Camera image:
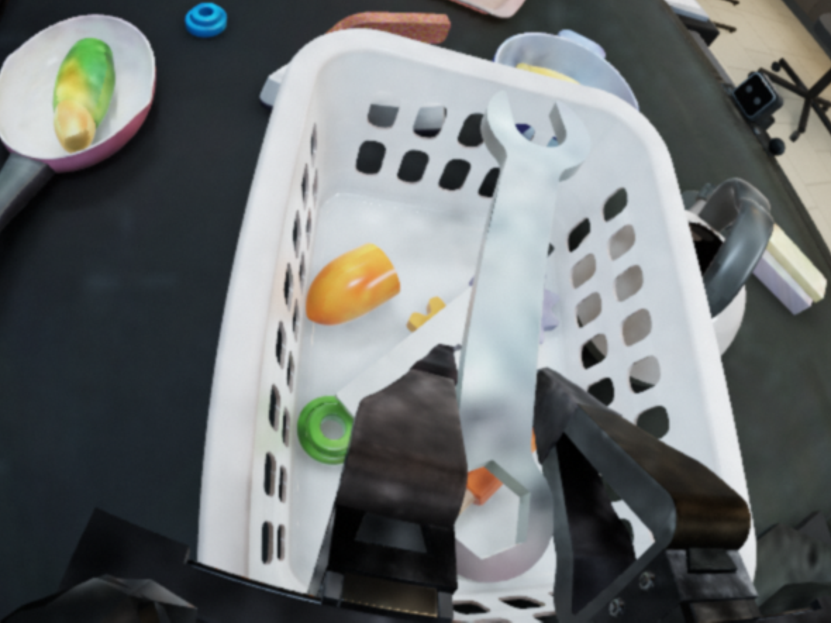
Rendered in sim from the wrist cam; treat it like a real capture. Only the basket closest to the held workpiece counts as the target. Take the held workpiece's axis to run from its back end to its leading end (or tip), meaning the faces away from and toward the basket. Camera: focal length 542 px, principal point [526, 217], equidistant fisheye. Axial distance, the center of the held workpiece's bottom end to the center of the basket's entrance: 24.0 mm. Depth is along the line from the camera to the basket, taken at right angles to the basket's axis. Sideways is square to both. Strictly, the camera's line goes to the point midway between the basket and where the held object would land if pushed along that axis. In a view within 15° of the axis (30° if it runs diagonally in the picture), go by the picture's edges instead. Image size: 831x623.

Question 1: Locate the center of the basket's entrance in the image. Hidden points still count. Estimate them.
[510, 309]

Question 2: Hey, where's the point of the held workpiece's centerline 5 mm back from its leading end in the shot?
[522, 280]

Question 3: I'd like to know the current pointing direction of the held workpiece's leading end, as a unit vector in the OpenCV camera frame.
[-0.35, 0.58, 0.73]

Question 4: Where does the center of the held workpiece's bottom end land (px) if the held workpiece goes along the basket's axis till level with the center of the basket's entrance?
[491, 315]

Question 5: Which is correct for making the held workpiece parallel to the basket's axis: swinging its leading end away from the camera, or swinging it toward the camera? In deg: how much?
Away, 1°

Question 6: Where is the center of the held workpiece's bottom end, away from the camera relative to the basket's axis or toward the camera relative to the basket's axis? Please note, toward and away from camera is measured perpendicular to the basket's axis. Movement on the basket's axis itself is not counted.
Toward

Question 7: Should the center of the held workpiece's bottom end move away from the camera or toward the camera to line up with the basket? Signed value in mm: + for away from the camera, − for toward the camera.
+7

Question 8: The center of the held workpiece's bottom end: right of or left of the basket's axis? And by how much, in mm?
Left, 4 mm

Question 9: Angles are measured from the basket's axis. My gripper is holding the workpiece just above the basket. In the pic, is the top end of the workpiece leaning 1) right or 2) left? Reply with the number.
2

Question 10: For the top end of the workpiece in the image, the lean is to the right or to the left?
left
